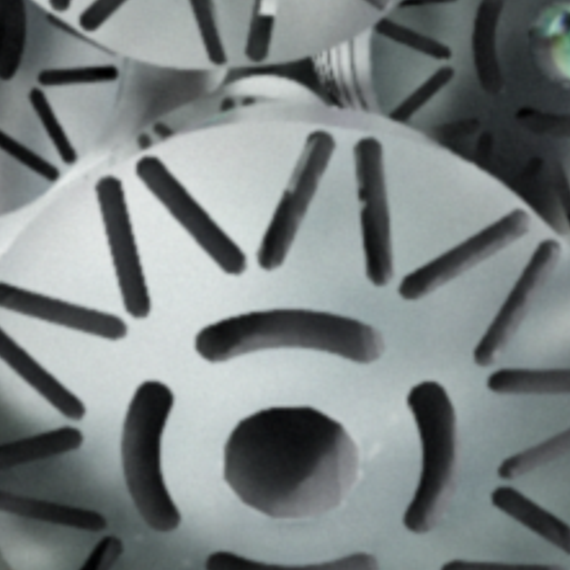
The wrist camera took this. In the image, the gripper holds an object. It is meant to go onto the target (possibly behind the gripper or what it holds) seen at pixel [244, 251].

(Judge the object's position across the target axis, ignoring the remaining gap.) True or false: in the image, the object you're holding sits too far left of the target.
False
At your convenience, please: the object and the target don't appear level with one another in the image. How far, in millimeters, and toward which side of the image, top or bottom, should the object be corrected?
Toward the bottom, 2.7 mm
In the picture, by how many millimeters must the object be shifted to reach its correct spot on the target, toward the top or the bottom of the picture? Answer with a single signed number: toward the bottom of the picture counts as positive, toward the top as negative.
+2.7 mm
